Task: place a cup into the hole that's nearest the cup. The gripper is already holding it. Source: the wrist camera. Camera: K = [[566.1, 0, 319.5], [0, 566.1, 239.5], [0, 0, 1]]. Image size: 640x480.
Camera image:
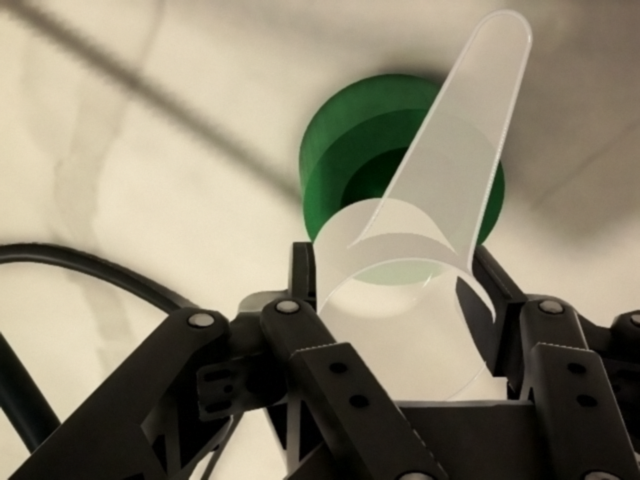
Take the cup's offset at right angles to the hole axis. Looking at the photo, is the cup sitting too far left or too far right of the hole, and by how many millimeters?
Too far left, 14.7 mm
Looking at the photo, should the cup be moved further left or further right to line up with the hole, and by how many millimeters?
Further right, 14.7 mm
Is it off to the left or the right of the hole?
left
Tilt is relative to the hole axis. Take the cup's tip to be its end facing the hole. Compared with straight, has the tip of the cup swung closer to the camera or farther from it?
farther
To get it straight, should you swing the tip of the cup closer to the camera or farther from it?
closer
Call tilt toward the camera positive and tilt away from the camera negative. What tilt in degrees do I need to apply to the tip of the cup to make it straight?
+9°
